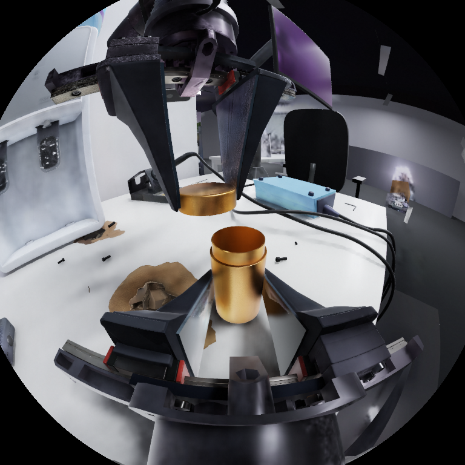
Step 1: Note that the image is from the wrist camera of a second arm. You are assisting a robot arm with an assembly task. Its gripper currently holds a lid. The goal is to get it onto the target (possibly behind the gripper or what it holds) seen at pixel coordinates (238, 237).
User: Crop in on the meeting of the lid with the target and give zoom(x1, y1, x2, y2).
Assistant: zoom(130, 130, 300, 300)
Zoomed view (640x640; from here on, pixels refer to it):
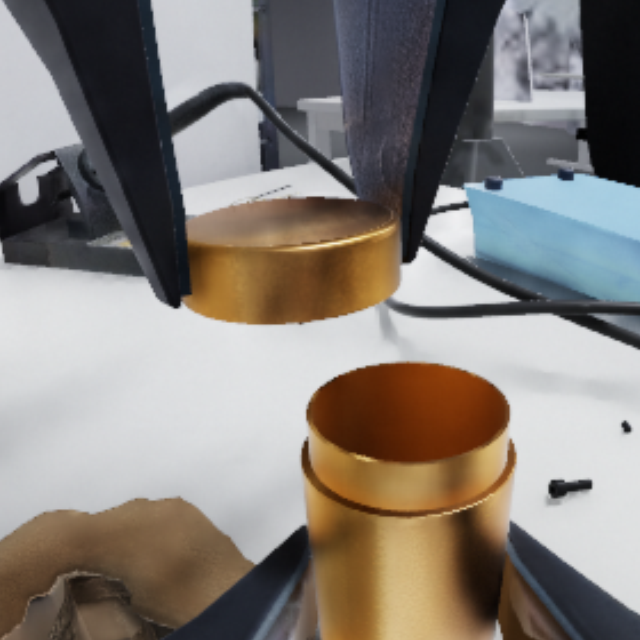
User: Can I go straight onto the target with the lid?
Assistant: No. Move the lid 16.7 mm right and 10.3 mm closer to the camera. Then slide it straight on.
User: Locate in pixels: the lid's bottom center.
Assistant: [290, 283]
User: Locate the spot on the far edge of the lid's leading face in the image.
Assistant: [297, 253]
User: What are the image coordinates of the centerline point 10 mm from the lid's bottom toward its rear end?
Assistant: [286, 219]
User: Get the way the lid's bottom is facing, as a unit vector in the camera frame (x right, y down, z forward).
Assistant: [0.02, 0.89, 0.46]
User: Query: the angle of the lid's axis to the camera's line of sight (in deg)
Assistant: 72
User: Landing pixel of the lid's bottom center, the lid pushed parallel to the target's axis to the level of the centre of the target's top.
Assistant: [298, 379]
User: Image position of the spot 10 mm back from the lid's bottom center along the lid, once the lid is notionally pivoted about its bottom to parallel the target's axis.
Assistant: [286, 219]
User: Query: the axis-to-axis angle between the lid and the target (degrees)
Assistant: 1
